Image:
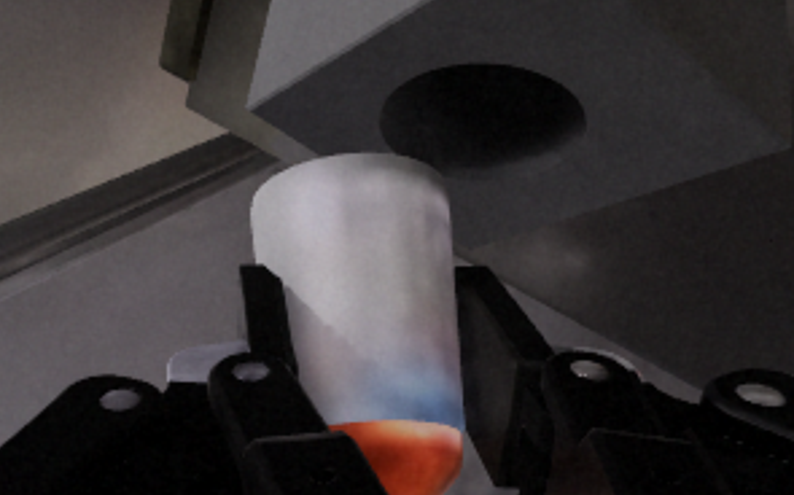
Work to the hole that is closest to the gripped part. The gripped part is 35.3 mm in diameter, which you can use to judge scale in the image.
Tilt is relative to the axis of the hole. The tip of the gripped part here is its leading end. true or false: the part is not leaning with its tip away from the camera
true

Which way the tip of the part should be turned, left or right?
It should be turned to the right.

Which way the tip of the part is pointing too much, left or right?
It points too much to the left.

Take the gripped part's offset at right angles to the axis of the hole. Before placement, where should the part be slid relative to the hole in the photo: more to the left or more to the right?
It should be slid more to the right.

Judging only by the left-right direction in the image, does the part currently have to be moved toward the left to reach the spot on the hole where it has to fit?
No

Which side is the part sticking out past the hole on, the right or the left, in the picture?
left
